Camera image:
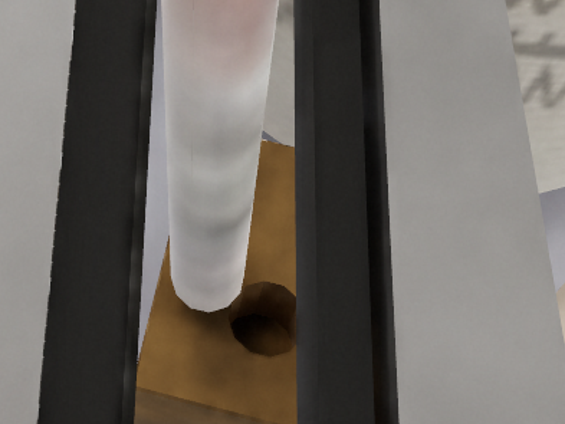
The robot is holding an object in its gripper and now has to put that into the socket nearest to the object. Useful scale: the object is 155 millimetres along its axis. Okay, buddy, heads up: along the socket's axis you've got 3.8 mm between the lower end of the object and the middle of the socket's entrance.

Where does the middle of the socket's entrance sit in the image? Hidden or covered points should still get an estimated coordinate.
(267, 318)
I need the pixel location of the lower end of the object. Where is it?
(207, 278)
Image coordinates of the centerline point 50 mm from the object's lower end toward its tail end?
(214, 122)
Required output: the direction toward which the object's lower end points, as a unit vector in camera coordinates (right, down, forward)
[0.02, 0.48, 0.87]
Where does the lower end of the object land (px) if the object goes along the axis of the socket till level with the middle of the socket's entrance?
(204, 291)
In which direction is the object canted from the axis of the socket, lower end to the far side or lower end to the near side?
Far side
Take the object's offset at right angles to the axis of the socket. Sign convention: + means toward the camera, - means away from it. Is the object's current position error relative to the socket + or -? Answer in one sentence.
The error is -.
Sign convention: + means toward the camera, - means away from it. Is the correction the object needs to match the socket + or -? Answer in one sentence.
The correction is +.
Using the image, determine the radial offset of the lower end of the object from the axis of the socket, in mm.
7.5 mm
